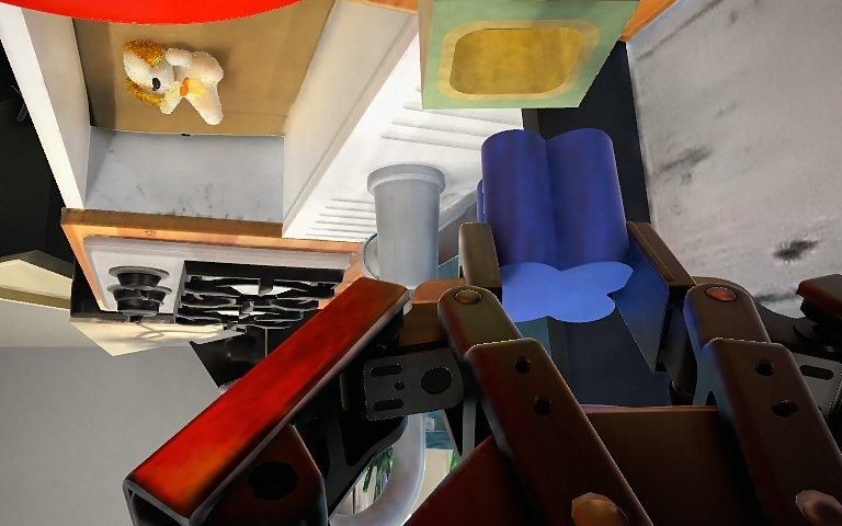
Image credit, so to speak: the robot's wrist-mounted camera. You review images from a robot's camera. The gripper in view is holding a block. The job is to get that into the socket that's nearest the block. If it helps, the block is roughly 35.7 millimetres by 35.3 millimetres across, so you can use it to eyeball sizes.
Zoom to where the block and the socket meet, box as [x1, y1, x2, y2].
[352, 0, 842, 490]
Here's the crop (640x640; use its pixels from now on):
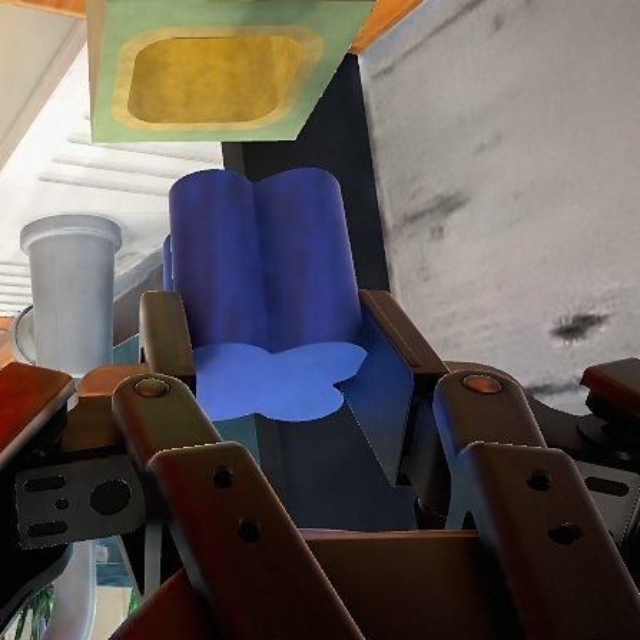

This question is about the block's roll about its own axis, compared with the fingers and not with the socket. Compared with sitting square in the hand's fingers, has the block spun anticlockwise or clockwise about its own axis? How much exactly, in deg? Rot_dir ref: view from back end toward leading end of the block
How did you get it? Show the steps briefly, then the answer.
Across its leading end, its midline runs from (165, 221) to (328, 221)
Square in the fingers, that would run from (165, 222) to (328, 220)
So it's rolled about 1° clockwise
=> Clockwise, 1 degree

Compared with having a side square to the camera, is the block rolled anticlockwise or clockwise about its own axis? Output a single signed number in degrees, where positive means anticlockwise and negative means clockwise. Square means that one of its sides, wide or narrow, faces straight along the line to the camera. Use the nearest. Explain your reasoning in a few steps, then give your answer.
Across its leading end, its midline runs from (165, 221) to (328, 221)
Square to the camera, that would run from (165, 231) to (330, 210)
So it's rolled about 12° clockwise
=> -12

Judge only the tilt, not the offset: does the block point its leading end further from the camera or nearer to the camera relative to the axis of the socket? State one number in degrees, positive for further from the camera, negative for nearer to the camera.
15

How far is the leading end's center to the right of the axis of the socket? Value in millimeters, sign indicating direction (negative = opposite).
5.3

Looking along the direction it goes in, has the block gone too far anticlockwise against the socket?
Yes

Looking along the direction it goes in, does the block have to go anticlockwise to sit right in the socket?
No

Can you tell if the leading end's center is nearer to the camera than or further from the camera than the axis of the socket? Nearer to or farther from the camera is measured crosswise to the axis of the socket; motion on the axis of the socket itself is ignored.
Nearer

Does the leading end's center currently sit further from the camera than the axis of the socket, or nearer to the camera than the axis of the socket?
Nearer

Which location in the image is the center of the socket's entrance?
(211, 83)

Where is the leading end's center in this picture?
(246, 221)

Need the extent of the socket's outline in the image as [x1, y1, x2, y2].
[124, 35, 314, 123]

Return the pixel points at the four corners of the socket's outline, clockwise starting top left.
(138, 37), (314, 35), (270, 122), (124, 123)

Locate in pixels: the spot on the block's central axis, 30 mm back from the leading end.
(259, 343)

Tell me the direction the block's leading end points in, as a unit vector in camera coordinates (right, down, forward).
[0.00, -0.88, 0.48]

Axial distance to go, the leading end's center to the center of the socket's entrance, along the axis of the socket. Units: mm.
35.0 mm

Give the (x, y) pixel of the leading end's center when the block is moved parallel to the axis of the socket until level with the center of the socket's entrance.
(234, 76)
